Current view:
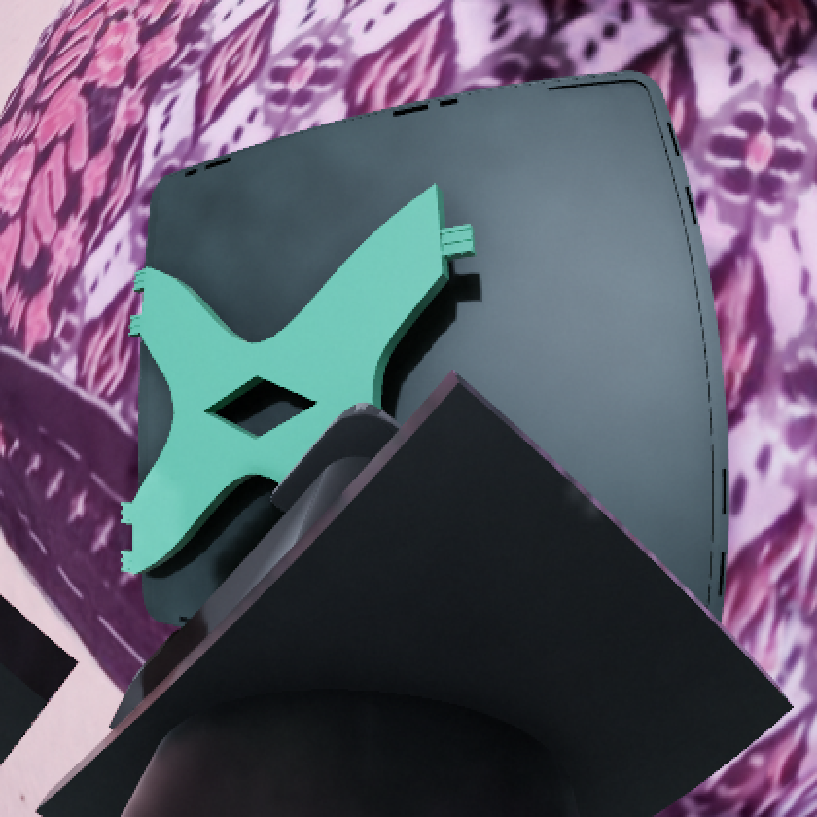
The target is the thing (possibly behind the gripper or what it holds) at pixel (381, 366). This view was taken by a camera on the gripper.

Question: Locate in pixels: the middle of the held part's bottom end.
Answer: [269, 409]
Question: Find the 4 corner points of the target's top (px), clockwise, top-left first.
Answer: [151, 180], [654, 67], [716, 670], [143, 619]
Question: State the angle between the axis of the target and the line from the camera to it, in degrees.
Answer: 21
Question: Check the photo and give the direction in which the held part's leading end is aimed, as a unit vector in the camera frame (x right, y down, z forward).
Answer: [0.52, 0.12, 0.85]
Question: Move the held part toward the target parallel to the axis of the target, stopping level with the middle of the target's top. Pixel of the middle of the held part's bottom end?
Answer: [293, 412]
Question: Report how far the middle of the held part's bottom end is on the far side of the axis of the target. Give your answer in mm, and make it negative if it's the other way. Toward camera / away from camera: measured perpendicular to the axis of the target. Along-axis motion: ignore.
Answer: +28.5
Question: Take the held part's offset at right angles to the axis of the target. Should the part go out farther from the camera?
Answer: No
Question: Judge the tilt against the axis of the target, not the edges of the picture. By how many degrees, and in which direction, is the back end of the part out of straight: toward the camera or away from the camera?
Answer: 6°, away from the camera
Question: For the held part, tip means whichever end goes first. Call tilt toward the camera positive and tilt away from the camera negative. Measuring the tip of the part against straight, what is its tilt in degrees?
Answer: +6°
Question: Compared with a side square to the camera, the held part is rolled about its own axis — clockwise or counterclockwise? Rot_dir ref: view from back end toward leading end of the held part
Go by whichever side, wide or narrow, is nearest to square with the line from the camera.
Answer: counterclockwise
